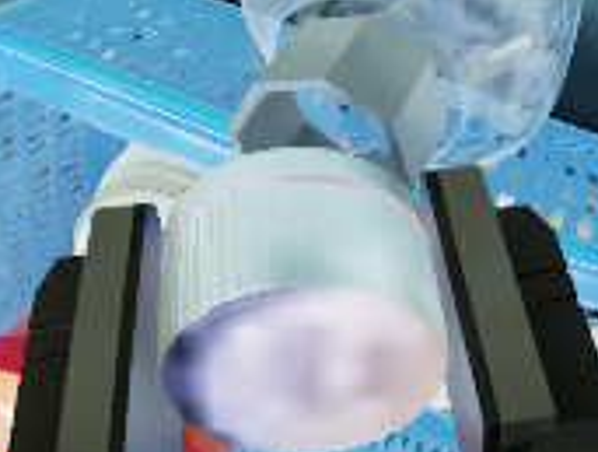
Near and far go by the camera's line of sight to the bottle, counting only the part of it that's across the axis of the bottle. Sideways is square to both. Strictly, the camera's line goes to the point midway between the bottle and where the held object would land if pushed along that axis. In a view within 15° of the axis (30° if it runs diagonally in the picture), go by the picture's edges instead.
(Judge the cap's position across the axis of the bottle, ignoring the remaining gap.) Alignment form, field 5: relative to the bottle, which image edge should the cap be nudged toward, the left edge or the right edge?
Left edge
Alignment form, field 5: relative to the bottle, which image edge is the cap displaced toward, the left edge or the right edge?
Right edge
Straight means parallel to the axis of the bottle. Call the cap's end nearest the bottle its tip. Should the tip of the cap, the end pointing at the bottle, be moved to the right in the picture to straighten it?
Yes
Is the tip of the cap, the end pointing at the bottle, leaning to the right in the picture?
No
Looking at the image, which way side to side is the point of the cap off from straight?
Left
